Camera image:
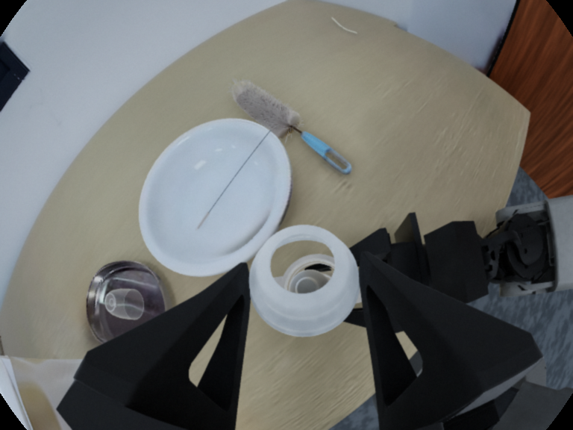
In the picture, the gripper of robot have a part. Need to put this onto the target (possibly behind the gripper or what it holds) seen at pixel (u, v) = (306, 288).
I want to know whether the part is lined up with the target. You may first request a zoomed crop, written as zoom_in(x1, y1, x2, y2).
zoom_in(240, 190, 420, 370)
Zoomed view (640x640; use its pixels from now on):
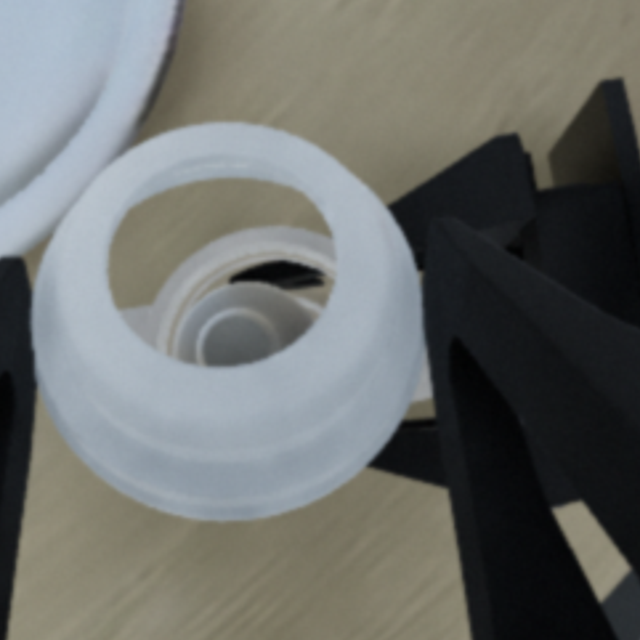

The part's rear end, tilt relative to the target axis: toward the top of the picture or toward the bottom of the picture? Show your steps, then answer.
Leading end at (228,328)
20 mm back along its center line: (222,268)
If it were straight, that would be at (210,317)
The difference has a component of 49.0 px toward the top of the picture
At about 9.01 px/mm, that's 49.0 / 9.01 = 5.4 mm
Its rear end leans asin(5.4 / 20) = 16° that way, so its leading end points toward the bottom of the picture
Answer: up

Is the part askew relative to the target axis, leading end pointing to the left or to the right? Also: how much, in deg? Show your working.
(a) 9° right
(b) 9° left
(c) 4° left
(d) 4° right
Leading end at (228,328)
20 mm back along its center line: (222,268)
If it were straight, that would be at (210,317)
The difference has a component of 12.0 px to the right
At about 9.1 px/mm, that's 12.0 / 9.1 = 1.3 mm
Its rear end leans asin(1.3 / 20) = 4° that way, so its leading end points to the left
Answer: c

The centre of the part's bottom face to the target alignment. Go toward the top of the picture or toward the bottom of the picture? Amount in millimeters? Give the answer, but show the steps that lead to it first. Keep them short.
Leading end at (228,328), target at (236,348)
Gap along the axis ≈ 8.2 mm
Pushed straight on, it lands at (233,331)
Its miss has a component of 17.0 px toward the top of the picture
Scale that way ≈ 6.96 px/mm
Offset = 17.0 / 6.96 = 2.4 mm
Answer: down, 2.4 mm

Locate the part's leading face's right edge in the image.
(421,323)

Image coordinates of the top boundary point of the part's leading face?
(226,161)

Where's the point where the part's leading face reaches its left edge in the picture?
(37,324)

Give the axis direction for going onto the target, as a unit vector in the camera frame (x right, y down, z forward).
[0.17, 0.34, 0.92]

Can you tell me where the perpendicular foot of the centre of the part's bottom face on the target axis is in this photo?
(231,346)
